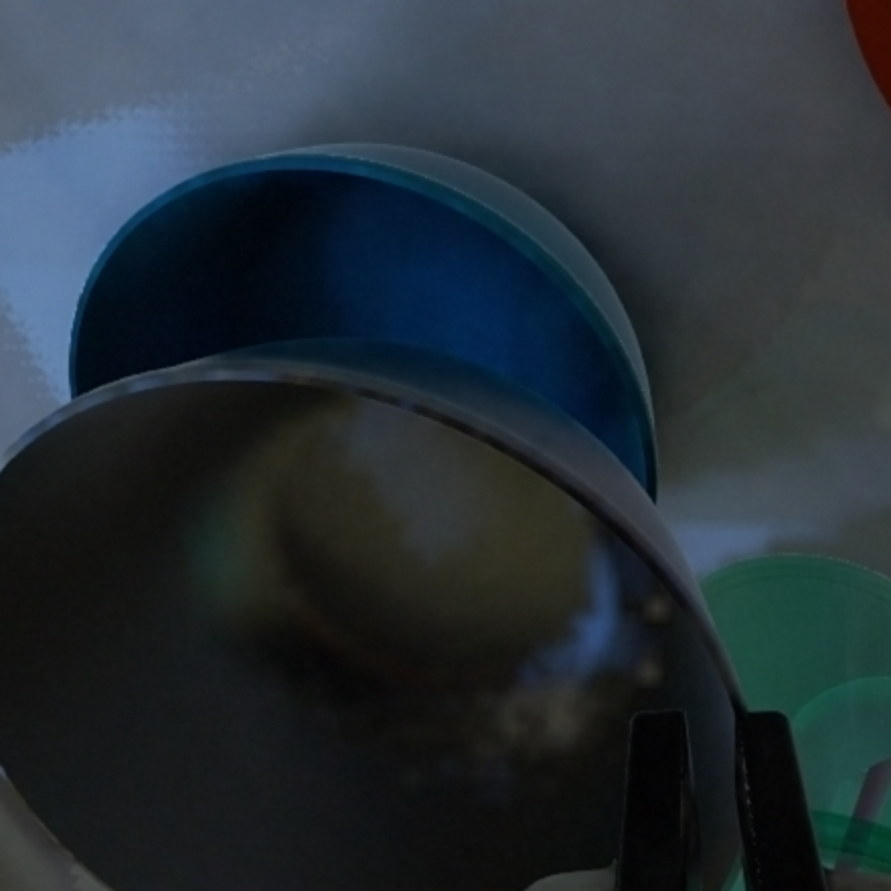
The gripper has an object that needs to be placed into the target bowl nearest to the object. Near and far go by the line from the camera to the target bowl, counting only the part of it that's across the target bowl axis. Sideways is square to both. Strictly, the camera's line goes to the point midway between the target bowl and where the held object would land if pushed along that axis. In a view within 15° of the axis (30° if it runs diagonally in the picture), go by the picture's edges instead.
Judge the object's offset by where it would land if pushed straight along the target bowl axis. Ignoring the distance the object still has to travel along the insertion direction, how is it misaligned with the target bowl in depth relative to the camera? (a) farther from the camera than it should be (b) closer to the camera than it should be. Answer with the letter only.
a

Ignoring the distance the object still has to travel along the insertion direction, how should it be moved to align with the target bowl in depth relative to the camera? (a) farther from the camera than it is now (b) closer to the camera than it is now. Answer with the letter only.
b

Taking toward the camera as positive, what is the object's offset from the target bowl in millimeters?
-5 mm

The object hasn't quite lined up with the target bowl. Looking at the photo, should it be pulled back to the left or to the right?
It should be pulled back to the left.
